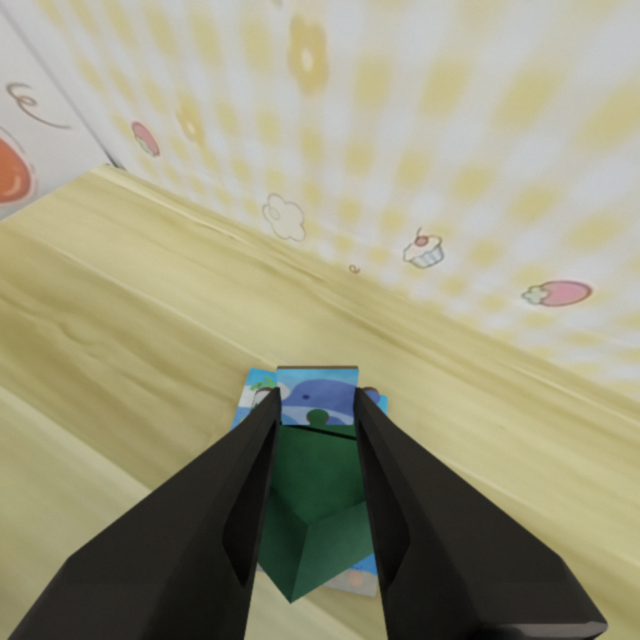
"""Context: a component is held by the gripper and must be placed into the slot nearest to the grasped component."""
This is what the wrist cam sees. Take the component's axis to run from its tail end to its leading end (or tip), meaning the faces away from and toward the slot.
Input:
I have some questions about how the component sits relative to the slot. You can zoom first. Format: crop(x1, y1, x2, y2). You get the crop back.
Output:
crop(210, 290, 450, 530)
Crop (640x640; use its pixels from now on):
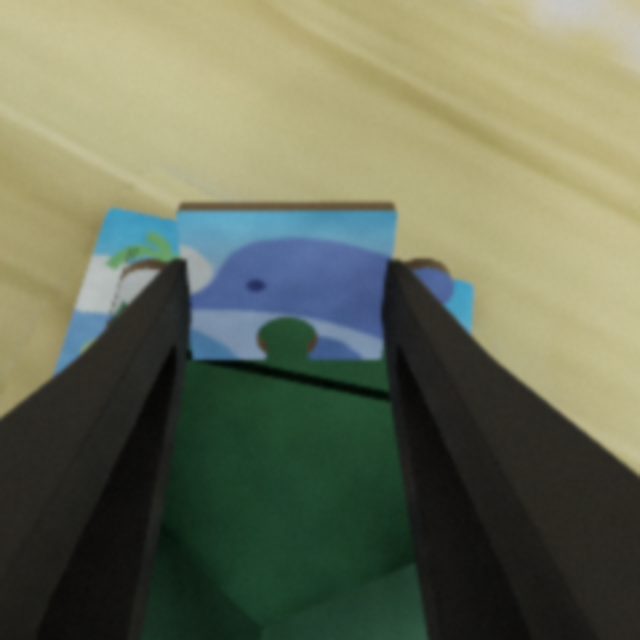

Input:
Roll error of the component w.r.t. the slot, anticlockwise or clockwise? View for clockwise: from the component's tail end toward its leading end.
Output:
anticlockwise

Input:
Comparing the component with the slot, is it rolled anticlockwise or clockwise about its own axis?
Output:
anticlockwise

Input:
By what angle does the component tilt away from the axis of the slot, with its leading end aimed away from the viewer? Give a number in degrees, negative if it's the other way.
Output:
17

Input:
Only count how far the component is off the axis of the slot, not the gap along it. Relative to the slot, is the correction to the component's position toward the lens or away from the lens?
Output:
Away from the lens

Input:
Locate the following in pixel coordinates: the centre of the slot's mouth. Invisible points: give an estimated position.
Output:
(285, 374)

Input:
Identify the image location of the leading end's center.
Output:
(287, 354)

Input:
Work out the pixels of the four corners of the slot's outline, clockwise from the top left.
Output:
(151, 341), (420, 398), (422, 409), (147, 351)

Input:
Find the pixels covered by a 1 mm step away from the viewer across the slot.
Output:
2.9

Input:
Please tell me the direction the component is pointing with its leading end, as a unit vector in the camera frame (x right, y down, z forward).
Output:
[0.00, 0.90, 0.44]

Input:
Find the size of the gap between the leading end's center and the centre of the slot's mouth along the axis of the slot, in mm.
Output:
13.9 mm

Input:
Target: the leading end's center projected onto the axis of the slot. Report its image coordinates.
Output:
(296, 322)

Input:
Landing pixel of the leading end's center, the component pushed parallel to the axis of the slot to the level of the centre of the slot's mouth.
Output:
(274, 410)
